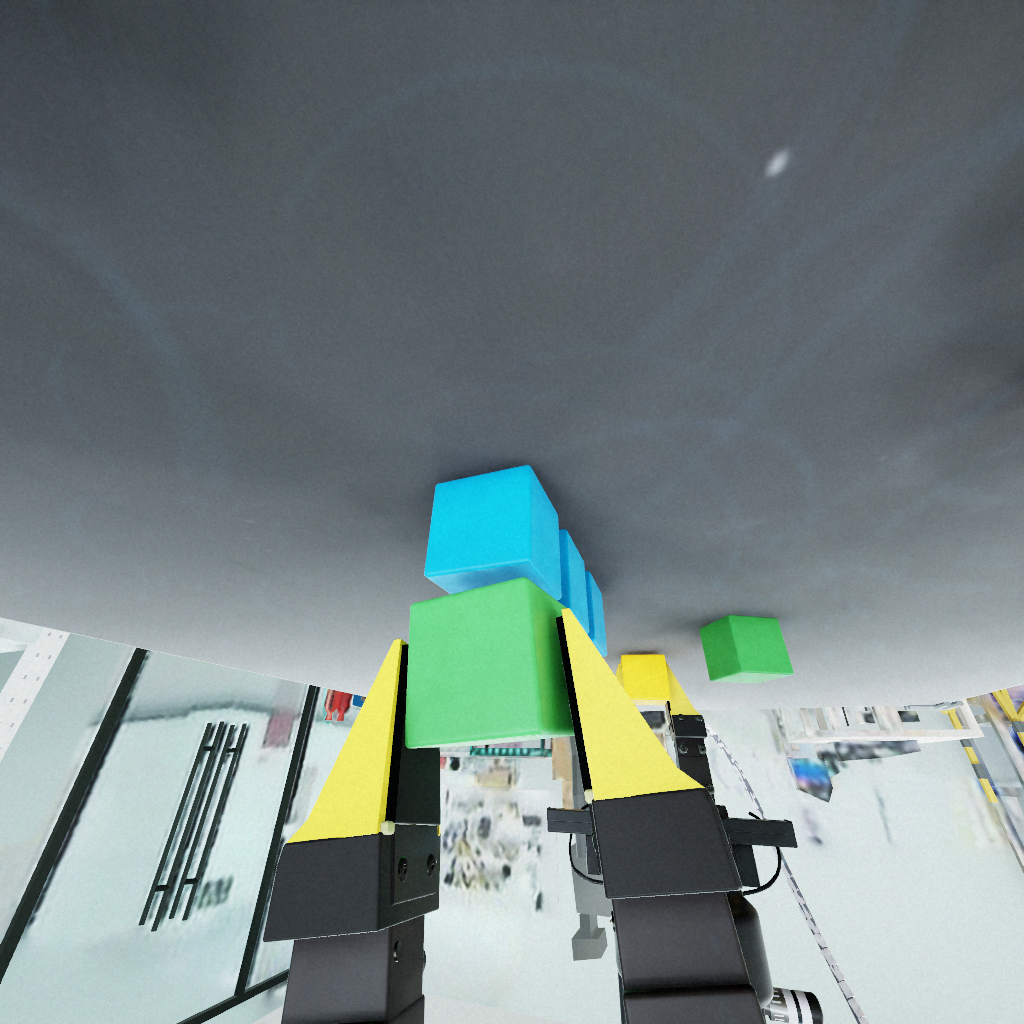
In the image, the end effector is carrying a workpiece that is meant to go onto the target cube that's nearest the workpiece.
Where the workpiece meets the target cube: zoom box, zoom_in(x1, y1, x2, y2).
zoom_in(300, 500, 650, 850)
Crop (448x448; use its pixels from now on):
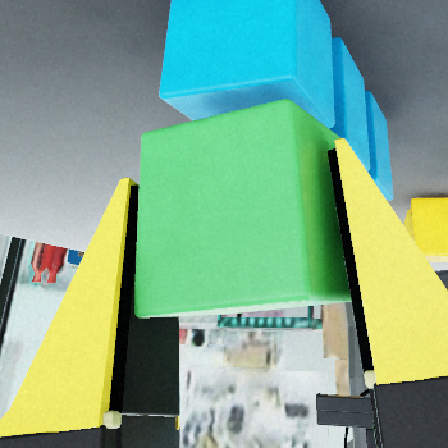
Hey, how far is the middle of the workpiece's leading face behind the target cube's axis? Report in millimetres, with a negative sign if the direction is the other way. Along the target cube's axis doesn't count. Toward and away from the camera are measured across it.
-10.3
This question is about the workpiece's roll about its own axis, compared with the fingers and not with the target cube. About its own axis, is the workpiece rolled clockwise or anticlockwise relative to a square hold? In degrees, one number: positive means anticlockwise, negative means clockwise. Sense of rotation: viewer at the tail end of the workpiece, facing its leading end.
12
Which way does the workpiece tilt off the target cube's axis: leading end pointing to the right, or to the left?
left
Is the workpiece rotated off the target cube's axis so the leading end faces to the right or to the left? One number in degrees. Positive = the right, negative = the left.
-5
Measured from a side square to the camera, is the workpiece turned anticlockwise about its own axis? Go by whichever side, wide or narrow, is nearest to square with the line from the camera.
yes
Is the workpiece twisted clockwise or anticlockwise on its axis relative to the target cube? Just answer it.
anticlockwise
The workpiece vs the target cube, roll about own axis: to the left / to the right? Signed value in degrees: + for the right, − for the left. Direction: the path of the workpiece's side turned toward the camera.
-4
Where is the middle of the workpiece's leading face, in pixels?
[249, 135]
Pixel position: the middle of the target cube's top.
[251, 114]
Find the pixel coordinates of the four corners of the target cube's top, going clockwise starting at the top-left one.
[155, 97], [295, 78], [336, 129], [218, 141]
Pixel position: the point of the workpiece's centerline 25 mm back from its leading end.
[257, 277]
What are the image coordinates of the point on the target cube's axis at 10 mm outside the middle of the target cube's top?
[250, 160]
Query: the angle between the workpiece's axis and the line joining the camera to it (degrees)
73 deg
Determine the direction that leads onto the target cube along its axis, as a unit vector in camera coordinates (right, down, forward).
[0.02, -0.86, 0.51]
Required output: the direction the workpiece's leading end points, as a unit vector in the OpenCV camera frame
[-0.08, -0.87, 0.49]
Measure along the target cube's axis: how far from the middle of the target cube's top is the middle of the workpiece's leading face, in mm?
8.1 mm
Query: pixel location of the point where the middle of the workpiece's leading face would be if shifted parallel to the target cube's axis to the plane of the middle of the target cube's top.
[250, 96]
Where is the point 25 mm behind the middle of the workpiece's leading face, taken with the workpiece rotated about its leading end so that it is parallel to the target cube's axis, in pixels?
[244, 277]
